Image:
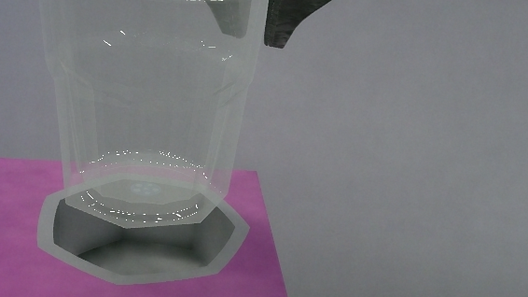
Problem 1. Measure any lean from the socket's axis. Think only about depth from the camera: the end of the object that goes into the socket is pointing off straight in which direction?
Toward the camera
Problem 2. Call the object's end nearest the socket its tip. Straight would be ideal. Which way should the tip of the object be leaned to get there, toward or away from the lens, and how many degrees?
Away from the lens, 4°
